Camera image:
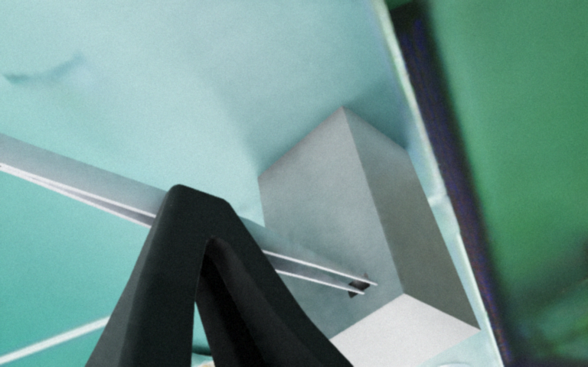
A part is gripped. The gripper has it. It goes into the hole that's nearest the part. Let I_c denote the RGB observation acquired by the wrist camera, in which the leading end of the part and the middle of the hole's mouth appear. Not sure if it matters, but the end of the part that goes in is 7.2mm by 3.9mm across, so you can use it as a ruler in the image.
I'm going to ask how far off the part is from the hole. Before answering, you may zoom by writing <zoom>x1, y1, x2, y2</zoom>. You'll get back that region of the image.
<zoom>290, 187, 470, 367</zoom>
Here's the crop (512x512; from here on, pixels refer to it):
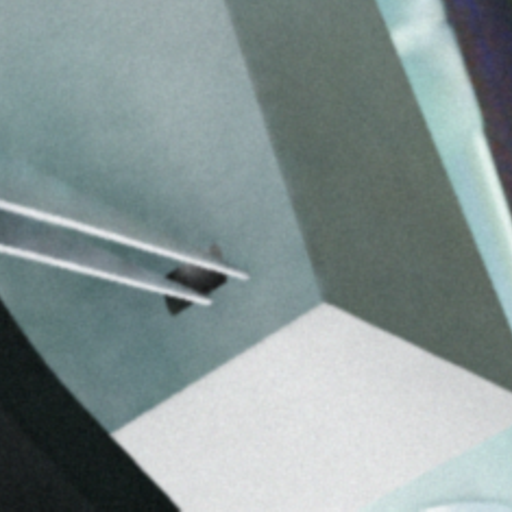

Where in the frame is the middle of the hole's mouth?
[194, 279]

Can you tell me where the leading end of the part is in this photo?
[227, 288]

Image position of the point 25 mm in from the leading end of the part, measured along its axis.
[38, 217]

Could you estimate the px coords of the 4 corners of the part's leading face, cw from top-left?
[204, 299], [249, 270], [251, 277], [206, 306]

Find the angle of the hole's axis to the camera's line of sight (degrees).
44°

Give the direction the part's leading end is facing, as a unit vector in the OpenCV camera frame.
[0.74, 0.35, 0.57]

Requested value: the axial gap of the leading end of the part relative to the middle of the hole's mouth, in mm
2.9 mm

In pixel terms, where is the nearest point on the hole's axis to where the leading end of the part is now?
[175, 271]

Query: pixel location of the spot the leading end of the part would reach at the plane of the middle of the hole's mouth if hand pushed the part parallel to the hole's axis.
[246, 297]

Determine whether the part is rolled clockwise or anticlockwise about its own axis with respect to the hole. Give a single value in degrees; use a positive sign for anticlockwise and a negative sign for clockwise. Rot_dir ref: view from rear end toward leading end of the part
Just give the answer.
-2

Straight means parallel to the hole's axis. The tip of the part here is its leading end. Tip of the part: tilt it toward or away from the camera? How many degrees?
Away, 2°

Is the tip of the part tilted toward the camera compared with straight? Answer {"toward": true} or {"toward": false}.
{"toward": true}

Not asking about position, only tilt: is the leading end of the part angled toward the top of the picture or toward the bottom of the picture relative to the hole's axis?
Up

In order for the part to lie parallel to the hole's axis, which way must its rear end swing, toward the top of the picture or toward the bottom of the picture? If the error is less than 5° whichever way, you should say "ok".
ok

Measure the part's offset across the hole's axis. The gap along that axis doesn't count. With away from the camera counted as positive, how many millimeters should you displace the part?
7.4 mm

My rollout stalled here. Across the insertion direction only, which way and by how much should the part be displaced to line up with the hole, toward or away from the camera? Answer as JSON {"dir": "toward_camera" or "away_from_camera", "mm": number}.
{"dir": "away_from_camera", "mm": 7.4}
